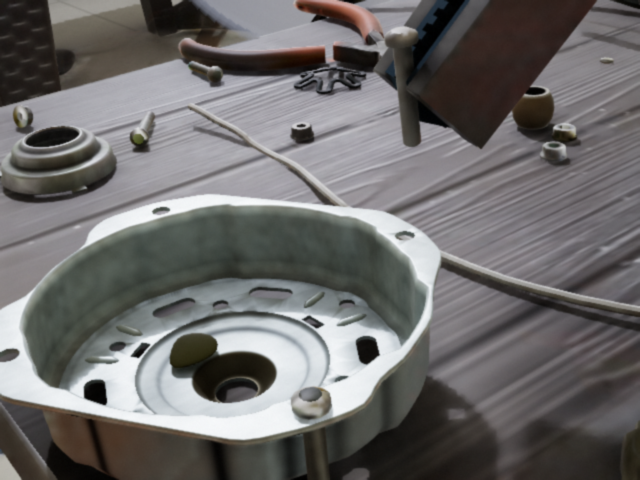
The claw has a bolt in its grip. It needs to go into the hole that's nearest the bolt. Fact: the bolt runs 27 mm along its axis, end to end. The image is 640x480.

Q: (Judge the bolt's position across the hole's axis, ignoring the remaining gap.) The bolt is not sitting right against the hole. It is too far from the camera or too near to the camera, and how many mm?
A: Too far from the camera, by 5.6 mm.
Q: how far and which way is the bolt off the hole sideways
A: 2.3 mm right
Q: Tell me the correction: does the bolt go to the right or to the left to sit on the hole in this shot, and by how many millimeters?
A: To the left, 2.3 millimeters
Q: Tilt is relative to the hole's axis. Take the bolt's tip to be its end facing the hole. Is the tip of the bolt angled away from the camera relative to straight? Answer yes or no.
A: yes
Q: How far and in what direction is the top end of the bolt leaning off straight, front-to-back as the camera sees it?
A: 3.8° toward the camera
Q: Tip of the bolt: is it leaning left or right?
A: Right.
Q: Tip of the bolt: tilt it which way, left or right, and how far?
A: 4.0° to the left
